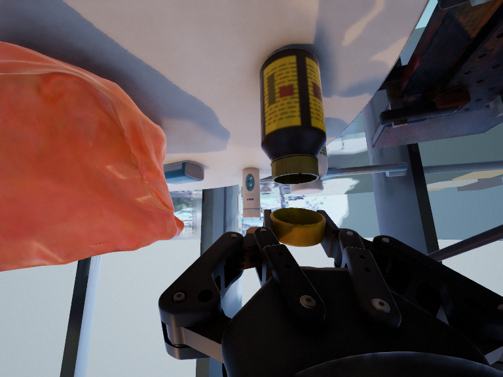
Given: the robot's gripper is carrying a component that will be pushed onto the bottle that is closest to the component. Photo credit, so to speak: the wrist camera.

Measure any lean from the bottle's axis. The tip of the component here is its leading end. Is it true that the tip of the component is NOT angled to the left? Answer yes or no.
yes

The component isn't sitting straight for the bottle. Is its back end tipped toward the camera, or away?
Away

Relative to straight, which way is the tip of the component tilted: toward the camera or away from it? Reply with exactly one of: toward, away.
toward

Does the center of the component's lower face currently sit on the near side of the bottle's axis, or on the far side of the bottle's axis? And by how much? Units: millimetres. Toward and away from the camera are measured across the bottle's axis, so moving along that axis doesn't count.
Hard to tell from this view: somewhere between 8 mm to the near side and 6 mm to the far side. A closer look or another angle would help.

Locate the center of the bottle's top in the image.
x=294, y=179

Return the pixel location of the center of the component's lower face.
x=297, y=214

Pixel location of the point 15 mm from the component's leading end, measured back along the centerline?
x=295, y=232

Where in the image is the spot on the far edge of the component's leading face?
x=297, y=206

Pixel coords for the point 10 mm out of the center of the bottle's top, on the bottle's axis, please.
x=295, y=192

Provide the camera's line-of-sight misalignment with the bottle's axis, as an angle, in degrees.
76°

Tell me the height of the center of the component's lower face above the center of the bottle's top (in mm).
27 mm

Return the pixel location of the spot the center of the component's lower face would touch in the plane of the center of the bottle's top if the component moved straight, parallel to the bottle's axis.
x=295, y=180
